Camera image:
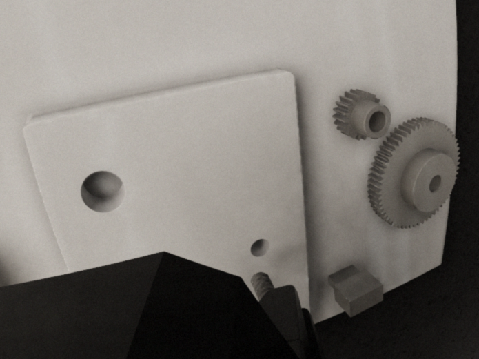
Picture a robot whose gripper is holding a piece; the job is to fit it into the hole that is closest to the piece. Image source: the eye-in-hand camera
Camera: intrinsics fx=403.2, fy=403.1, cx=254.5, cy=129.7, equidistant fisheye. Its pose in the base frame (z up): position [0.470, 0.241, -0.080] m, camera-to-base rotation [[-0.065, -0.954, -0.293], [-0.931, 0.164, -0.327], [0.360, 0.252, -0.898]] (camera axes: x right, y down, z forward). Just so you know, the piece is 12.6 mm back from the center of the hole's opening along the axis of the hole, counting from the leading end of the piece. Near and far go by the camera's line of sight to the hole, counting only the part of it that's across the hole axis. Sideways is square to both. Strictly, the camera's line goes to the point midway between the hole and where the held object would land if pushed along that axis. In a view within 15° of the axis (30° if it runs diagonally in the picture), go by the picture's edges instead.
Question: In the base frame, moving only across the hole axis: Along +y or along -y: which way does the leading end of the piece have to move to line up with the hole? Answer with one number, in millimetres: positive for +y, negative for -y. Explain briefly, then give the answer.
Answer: Move right ≈ 8.1 mm, along [0.41, -0.91, 0.00]
Move to the far side ≈ -3.7 mm, along [-0.91, -0.41, 0.00]
y: 8.1 × -0.91 + -3.7 × -0.41 = -5.9 mm
Answer: -5.9
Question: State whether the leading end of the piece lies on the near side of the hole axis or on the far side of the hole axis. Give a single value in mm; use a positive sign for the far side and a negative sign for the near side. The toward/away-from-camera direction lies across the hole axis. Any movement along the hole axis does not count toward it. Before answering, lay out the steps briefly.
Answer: Leading end at x=259, y=278, hole at x=260, y=248
Gap along the axis ≈ 12.6 mm
Pushed straight in, it lands at x=249, y=263
Its miss has a component of 6.4 px to the far side
Scale that way ≈ 1.73 px/mm
Offset = 6.4 / 1.73 = 3.7 mm
Answer: 3.7
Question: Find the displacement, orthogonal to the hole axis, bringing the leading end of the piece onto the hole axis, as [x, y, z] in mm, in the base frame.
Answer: [6.7, -5.8, 0.0]
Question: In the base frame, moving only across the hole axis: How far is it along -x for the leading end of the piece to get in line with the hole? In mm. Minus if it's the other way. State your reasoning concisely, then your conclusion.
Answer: Move right ≈ 8.1 mm, along [0.41, -0.91, 0.00]
Move to the far side ≈ -3.7 mm, along [-0.91, -0.41, 0.00]
x: 8.1 × 0.41 + -3.7 × -0.91 = 6.7 mm
Answer: -6.7
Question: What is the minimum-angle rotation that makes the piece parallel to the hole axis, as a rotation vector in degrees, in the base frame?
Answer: [6, 1, 0]
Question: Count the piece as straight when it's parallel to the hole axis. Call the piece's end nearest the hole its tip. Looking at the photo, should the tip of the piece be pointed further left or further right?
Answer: It should be pointed further left.
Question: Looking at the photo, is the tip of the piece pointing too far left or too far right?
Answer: It's pointing too far right.
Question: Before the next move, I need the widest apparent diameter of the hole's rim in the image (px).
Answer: 20 px
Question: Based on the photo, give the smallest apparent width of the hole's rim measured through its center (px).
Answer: 16 px
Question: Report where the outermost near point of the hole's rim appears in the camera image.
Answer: x=255, y=241
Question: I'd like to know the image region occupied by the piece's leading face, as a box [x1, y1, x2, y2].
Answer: [250, 271, 268, 286]
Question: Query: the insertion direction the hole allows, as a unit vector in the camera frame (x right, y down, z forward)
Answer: [-0.36, -0.25, 0.90]
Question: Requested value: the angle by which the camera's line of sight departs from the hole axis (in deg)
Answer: 38 degrees
